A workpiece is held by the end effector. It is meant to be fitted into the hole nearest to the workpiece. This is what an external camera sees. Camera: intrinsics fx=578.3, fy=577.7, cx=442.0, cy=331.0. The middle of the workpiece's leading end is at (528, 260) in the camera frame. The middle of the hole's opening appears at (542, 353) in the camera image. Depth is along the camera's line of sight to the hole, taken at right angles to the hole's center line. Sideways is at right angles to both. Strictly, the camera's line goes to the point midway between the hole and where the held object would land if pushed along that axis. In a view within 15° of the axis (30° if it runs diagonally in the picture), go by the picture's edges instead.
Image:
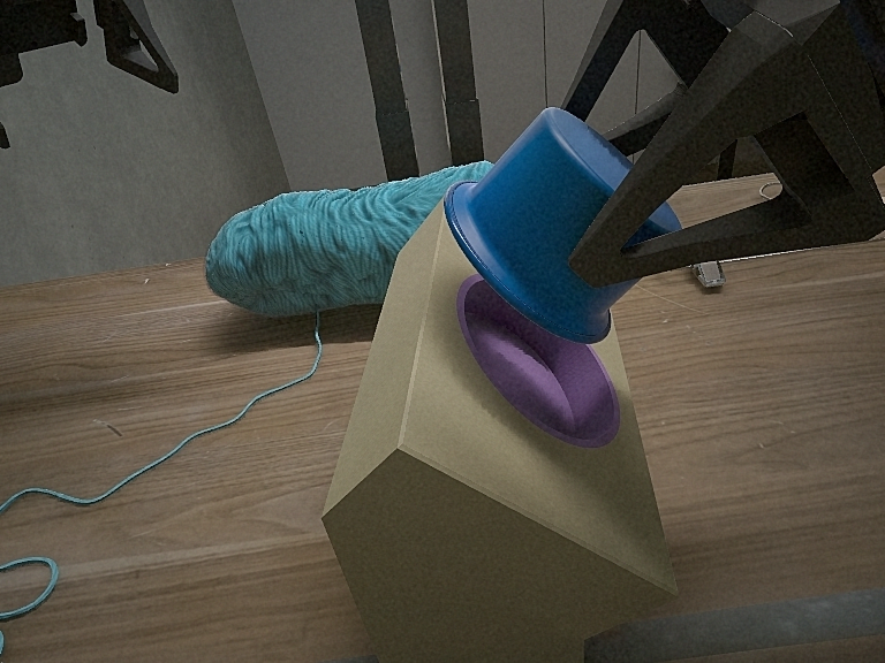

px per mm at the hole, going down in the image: 2.4
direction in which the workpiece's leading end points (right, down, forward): [-0.59, 0.61, 0.53]
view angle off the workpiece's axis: 69 degrees
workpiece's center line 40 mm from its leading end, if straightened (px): (604, 183)
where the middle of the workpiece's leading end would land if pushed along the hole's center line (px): (480, 309)

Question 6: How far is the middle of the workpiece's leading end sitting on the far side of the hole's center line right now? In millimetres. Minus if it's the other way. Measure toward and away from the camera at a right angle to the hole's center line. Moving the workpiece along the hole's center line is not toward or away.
-12.5

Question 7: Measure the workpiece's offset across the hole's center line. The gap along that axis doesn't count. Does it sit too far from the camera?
No.
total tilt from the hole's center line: 1 degree
